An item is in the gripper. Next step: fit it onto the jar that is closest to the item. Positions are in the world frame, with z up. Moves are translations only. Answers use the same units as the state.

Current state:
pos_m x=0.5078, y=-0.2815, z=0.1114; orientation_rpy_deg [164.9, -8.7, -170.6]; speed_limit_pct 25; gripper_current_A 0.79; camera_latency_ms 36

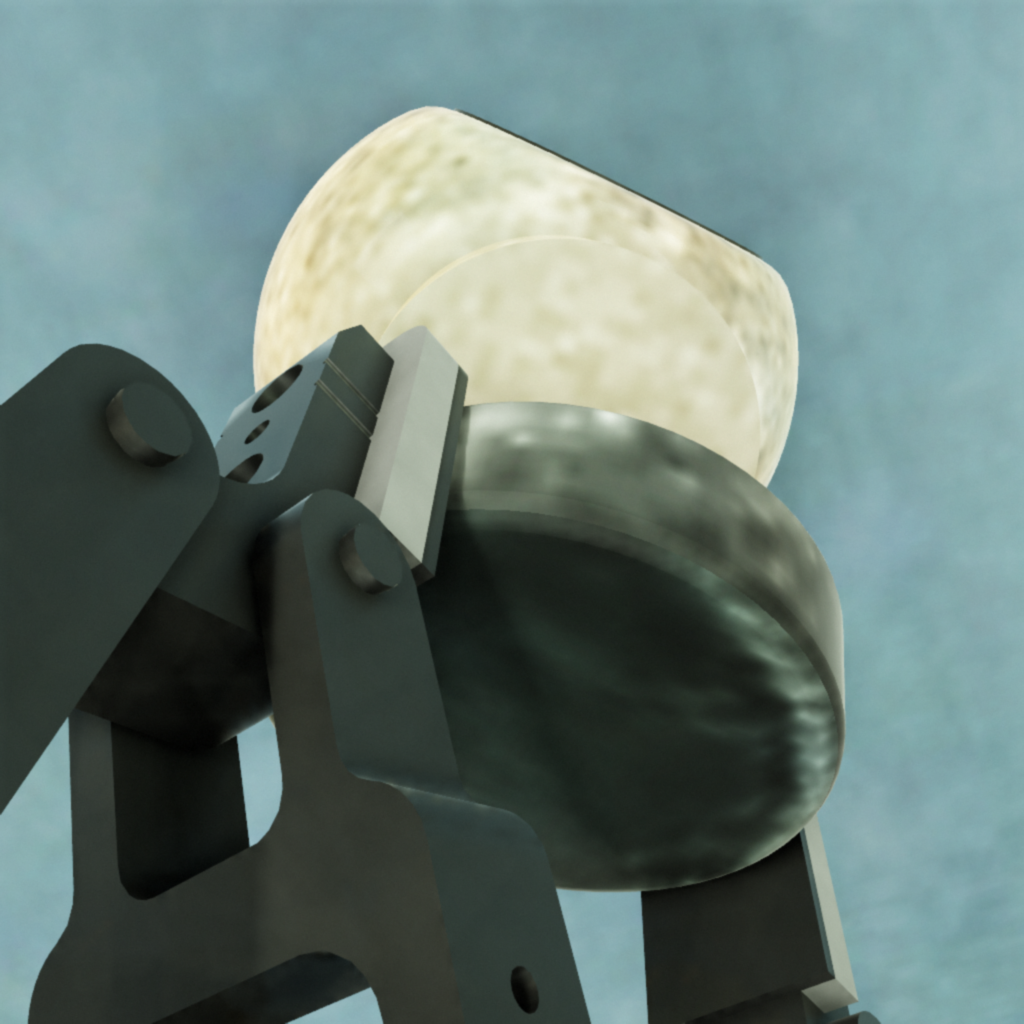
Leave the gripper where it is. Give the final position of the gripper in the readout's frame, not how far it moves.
x=0.5078, y=-0.2815, z=0.1114
